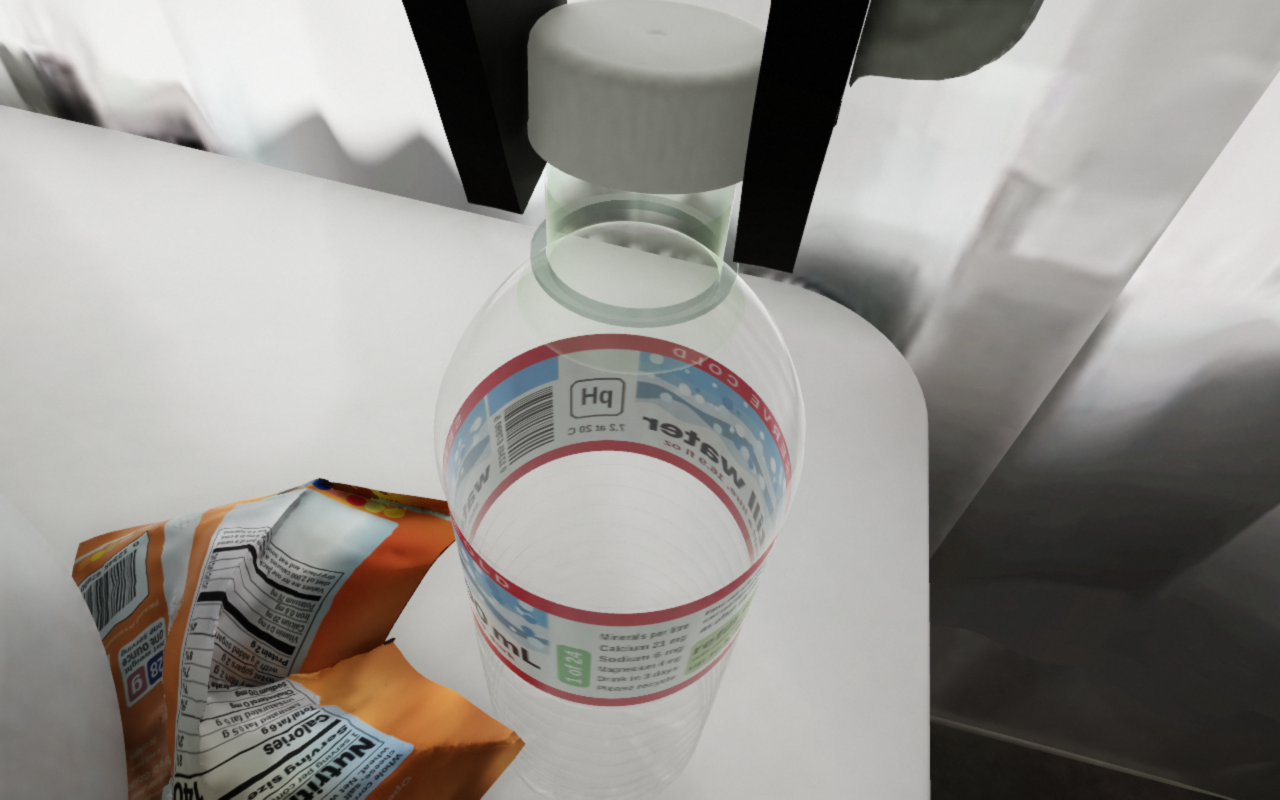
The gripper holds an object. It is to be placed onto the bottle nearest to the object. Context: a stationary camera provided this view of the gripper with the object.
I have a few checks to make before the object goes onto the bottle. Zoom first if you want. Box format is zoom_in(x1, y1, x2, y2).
zoom_in(280, 0, 820, 540)
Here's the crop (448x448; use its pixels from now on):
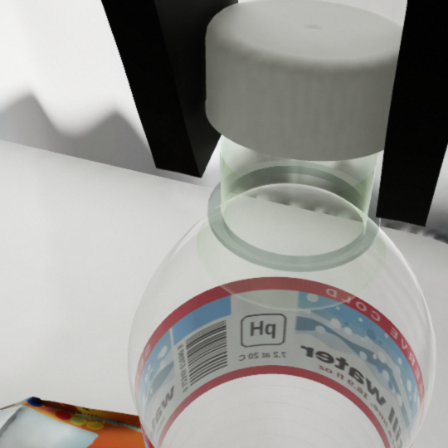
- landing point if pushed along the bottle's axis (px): (296, 216)
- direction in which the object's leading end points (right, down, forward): [-0.08, 0.72, 0.68]
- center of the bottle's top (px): (294, 207)
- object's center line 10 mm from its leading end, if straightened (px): (312, 39)
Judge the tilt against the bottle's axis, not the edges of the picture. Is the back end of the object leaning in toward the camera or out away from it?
away
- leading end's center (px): (305, 112)
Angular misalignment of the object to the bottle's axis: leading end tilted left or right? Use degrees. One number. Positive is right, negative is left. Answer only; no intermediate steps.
0
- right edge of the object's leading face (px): (403, 122)
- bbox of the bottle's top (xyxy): [207, 158, 381, 265]
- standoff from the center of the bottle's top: 18 mm
